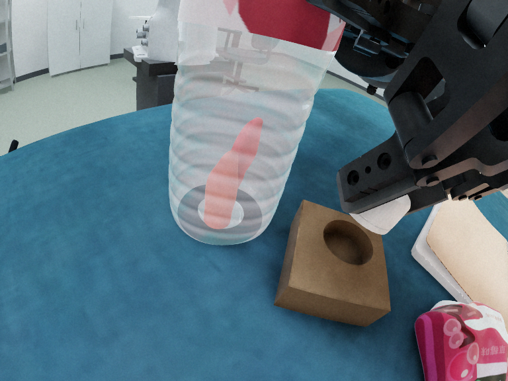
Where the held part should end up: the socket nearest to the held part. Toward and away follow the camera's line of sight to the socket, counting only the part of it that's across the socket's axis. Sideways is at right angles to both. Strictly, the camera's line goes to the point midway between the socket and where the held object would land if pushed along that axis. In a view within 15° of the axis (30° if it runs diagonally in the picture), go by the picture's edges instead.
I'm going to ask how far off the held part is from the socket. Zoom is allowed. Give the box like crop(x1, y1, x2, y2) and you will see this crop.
crop(280, 190, 420, 330)
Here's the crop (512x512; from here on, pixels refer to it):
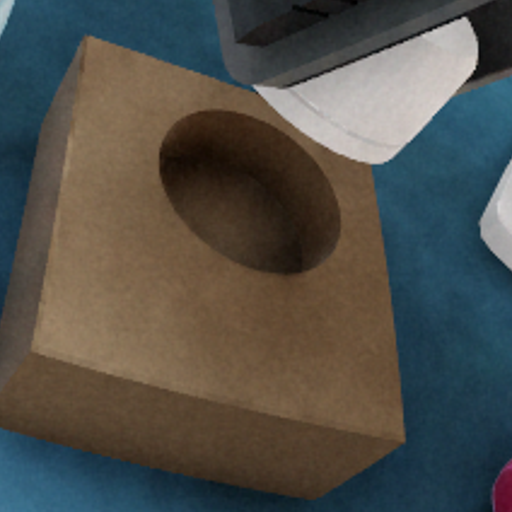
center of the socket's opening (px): (253, 187)
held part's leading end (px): (310, 83)
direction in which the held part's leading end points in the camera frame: [-0.39, 0.72, 0.57]
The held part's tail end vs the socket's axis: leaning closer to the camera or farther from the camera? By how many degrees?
9° farther
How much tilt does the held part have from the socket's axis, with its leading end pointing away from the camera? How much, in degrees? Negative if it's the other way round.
-9
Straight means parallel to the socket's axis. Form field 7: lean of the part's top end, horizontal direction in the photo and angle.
Right, 6°
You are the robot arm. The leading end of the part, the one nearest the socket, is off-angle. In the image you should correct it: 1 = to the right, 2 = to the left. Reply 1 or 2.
1
